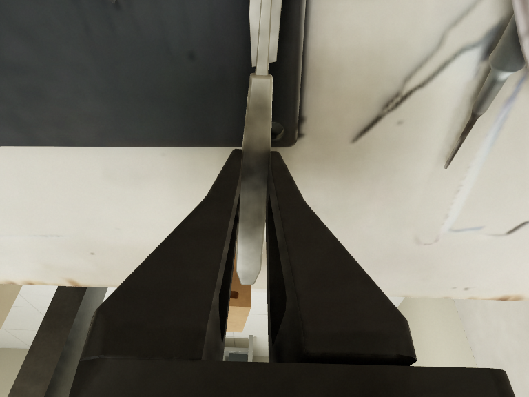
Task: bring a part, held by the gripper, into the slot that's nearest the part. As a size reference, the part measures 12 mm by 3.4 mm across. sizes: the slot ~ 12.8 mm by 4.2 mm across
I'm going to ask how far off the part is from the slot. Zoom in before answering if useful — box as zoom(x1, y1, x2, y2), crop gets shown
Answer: zoom(170, 200, 290, 320)
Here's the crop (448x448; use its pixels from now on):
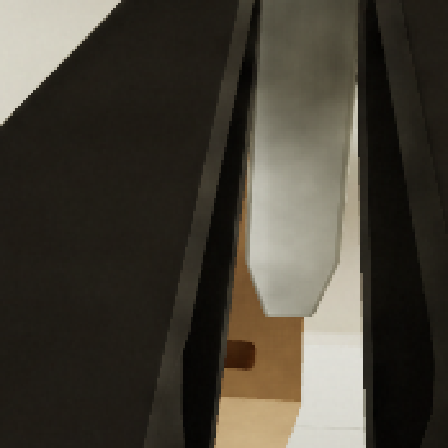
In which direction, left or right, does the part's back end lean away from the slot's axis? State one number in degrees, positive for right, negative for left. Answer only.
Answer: -8
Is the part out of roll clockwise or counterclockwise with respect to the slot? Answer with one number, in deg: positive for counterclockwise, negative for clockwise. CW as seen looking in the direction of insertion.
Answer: 1
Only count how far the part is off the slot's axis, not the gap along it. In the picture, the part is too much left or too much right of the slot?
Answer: Too much right
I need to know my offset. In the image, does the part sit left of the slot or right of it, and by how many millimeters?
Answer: Right of it, 8.8 mm
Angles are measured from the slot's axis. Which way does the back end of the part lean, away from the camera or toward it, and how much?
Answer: Away from the camera, 10 degrees.
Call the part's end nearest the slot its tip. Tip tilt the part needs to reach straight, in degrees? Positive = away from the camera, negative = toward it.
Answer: +10°
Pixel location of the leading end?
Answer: (289, 309)
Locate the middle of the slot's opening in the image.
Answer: (209, 352)
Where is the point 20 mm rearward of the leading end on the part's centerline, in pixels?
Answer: (295, 203)
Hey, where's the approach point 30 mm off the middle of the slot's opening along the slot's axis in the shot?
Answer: (232, 244)
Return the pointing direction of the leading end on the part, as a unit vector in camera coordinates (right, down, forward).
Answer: [-0.07, 0.79, 0.61]
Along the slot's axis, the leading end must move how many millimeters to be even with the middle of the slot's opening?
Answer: 16.0 mm
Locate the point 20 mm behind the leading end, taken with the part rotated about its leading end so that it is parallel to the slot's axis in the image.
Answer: (312, 231)
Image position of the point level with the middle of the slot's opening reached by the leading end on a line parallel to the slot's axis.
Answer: (273, 362)
